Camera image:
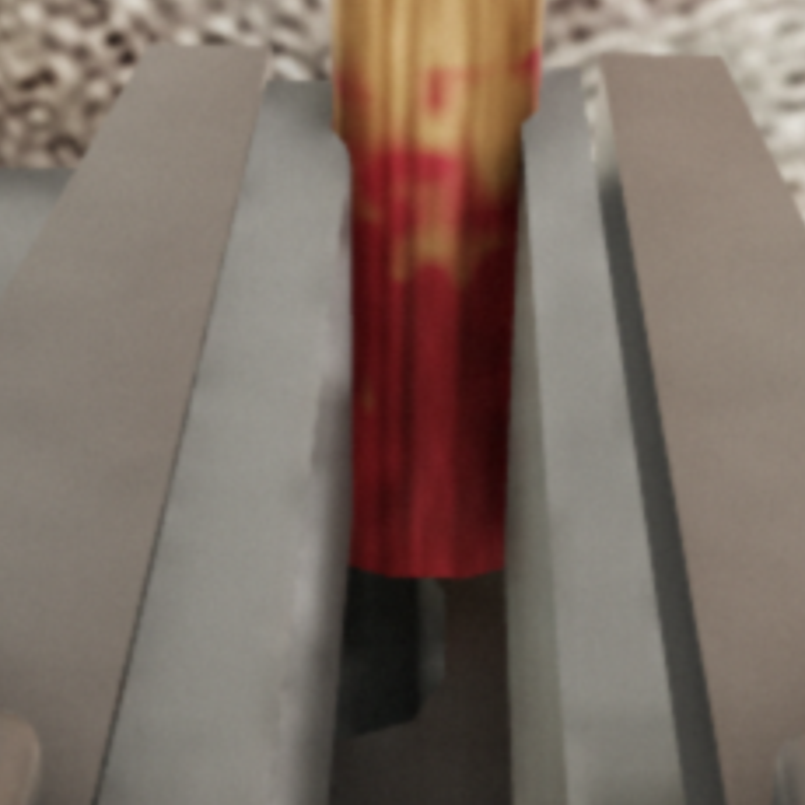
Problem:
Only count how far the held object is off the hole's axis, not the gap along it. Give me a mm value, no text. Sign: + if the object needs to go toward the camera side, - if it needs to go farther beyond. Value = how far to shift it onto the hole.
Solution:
2
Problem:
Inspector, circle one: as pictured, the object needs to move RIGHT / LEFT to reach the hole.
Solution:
Left
